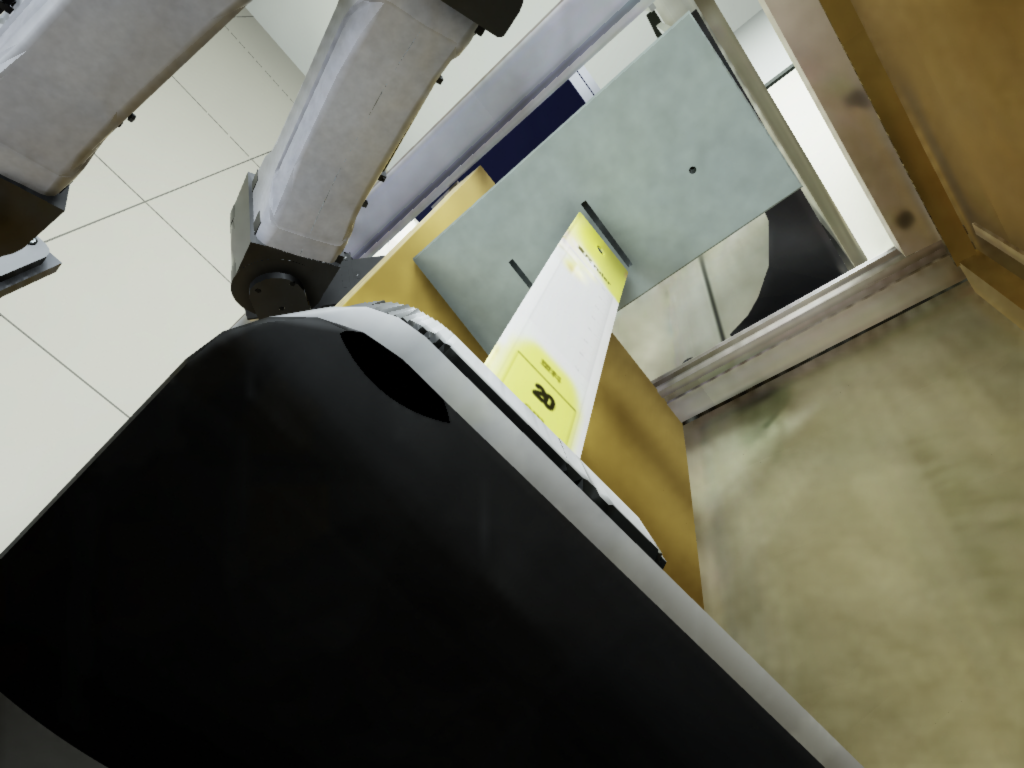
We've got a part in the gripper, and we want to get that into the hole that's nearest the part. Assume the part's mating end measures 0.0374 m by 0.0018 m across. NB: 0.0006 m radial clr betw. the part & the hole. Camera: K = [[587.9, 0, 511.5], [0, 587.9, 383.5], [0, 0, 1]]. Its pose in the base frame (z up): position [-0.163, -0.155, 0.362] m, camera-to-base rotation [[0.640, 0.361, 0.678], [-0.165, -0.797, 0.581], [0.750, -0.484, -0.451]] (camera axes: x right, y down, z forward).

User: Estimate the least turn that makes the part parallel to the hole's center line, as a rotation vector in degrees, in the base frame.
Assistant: [-3, 2, -3]
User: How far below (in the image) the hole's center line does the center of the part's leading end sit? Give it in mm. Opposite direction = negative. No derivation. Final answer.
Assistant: +2.8
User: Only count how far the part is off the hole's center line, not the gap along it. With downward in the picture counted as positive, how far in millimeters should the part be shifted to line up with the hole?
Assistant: -2.8 mm
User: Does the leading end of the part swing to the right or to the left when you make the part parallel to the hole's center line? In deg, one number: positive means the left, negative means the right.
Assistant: +1
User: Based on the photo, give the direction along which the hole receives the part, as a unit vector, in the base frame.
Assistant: [0.58, 0.81, 0.00]
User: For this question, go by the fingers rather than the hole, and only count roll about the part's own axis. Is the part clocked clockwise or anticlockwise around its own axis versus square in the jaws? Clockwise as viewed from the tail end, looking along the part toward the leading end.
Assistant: clockwise
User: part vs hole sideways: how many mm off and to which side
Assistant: 0.9 mm, left
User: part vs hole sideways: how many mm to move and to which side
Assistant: 0.9 mm, right
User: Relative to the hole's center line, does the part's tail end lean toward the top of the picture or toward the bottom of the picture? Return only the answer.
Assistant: down
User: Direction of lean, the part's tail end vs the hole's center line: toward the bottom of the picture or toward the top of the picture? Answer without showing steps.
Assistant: down
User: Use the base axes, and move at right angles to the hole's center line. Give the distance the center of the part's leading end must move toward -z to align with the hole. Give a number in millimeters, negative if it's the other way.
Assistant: -2.4
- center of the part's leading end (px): (603, 243)
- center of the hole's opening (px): (607, 234)
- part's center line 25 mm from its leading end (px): (597, 259)
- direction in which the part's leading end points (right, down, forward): [0.25, -0.50, 0.83]
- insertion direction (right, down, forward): [0.24, -0.44, 0.87]
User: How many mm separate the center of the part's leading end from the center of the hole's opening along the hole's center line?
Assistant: Unclear when looking along the axis: about 0 to 27 mm. A look from the side would settle it.
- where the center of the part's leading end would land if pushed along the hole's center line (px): (605, 240)
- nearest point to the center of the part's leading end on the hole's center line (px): (606, 237)
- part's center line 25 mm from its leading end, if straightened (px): (598, 256)
